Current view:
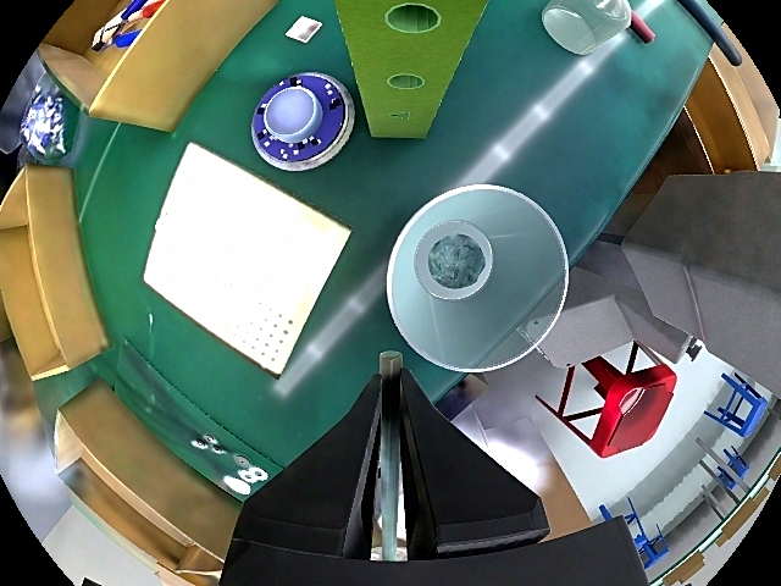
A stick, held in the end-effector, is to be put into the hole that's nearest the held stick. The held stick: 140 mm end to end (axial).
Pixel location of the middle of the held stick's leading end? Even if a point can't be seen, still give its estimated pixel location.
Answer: (391, 353)

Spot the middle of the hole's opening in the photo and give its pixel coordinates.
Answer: (405, 81)

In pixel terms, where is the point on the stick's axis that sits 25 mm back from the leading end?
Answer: (390, 411)

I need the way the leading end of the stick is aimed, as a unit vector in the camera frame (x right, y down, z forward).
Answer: [0.01, -0.99, -0.14]

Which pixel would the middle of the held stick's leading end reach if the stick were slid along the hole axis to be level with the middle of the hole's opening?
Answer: (397, 87)

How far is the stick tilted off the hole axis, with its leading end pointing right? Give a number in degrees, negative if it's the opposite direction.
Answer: -1

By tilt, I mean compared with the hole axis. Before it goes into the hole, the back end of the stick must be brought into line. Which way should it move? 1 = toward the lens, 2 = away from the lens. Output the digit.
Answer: 2

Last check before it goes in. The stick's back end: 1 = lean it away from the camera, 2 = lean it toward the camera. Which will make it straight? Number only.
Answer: 1

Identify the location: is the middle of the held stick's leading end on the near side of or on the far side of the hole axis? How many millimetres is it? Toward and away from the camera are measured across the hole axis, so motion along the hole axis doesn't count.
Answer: 5.0 mm to the far side

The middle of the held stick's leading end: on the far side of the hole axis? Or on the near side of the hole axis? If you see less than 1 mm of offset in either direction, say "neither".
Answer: far side
